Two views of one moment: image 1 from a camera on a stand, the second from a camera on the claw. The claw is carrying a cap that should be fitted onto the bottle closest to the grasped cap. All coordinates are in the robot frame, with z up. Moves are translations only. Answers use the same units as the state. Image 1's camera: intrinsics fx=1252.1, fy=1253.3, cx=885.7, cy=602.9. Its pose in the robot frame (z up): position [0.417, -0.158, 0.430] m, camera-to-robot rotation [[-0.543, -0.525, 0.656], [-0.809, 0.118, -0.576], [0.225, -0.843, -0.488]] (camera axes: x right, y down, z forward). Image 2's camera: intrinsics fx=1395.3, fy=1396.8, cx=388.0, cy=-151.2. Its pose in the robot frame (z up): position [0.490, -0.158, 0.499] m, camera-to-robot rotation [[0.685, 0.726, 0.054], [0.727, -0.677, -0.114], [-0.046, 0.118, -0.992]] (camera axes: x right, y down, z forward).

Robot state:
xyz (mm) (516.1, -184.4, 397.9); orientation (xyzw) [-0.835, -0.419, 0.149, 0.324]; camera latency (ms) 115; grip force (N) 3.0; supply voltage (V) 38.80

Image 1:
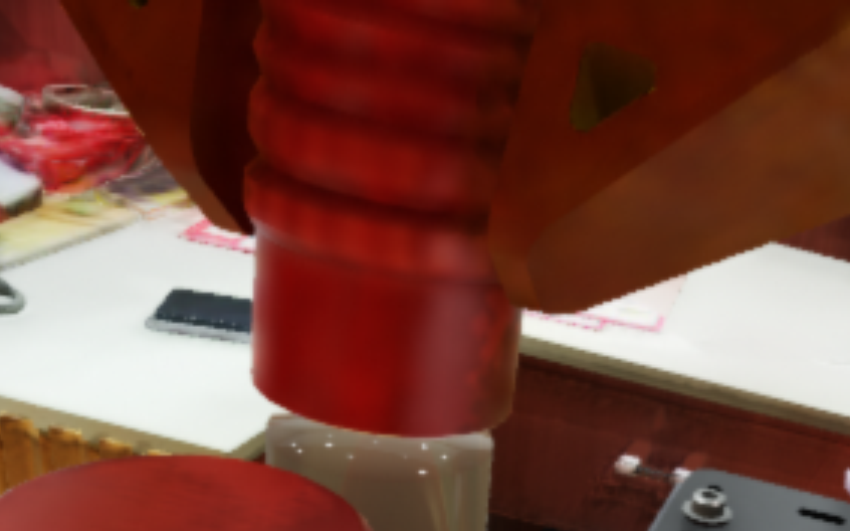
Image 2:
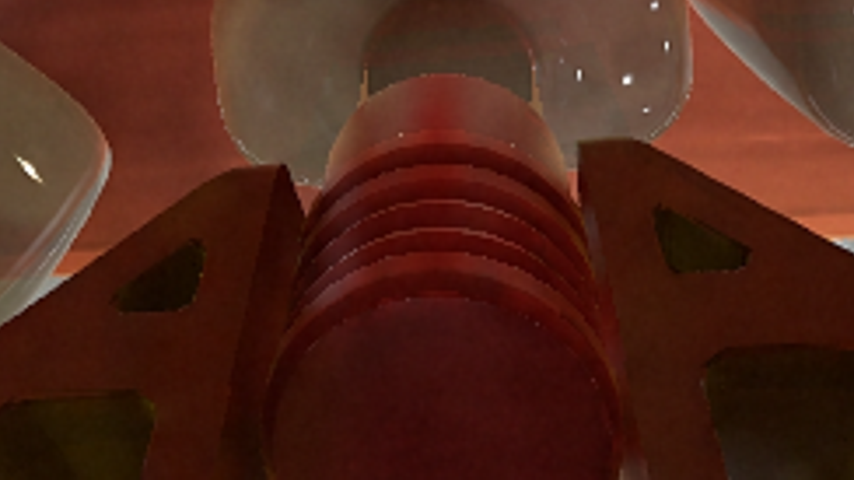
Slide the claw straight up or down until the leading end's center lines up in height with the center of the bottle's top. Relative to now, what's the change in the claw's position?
(0.0, 0.0, -3.6)
